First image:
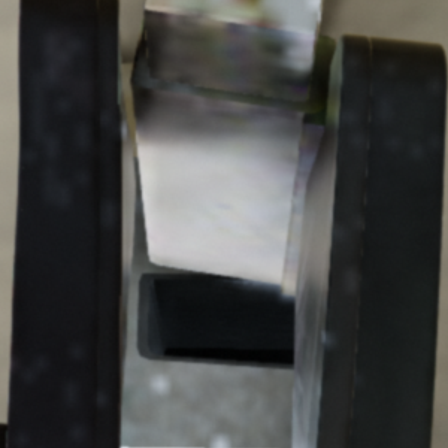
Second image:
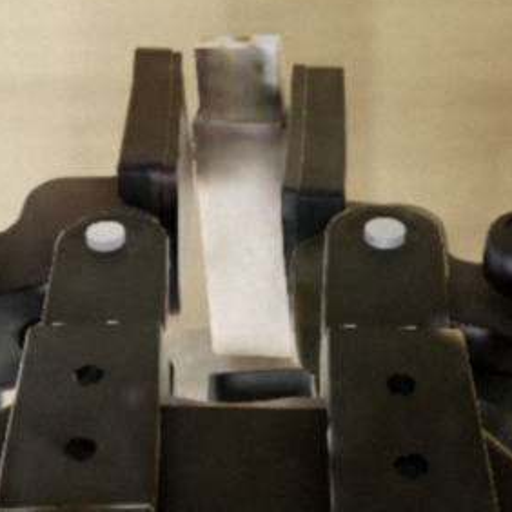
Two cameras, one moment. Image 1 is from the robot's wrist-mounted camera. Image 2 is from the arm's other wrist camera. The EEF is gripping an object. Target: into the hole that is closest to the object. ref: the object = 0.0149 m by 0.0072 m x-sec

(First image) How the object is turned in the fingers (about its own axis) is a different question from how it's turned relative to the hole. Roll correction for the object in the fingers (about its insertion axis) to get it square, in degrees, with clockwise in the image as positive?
-8°
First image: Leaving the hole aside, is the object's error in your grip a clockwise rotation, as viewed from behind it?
Yes
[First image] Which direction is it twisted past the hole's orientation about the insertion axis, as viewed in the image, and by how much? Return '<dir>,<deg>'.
clockwise,8
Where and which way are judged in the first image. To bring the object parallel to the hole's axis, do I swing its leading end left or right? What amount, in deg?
Right, 1°
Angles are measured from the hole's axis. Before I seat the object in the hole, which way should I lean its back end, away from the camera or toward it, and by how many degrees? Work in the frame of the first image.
Toward the camera, by 2 degrees.
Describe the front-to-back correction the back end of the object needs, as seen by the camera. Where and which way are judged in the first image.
Leaning toward the camera
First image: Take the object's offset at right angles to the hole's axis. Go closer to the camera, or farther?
Closer.
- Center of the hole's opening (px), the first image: (231, 321)
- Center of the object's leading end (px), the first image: (228, 250)
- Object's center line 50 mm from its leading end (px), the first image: (236, 17)
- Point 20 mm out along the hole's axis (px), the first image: (228, 263)
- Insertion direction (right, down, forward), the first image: [0.05, 0.29, 0.96]
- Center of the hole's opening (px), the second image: (264, 389)
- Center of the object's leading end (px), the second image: (260, 348)
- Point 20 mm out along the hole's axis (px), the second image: (254, 287)
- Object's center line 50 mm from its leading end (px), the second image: (240, 63)
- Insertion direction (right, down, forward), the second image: [0.09, 0.85, 0.51]
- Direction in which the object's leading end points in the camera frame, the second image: [0.07, 0.87, 0.49]
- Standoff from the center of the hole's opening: 3.3 mm
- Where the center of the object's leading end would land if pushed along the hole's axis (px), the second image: (262, 364)
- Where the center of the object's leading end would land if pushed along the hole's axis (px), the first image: (229, 259)
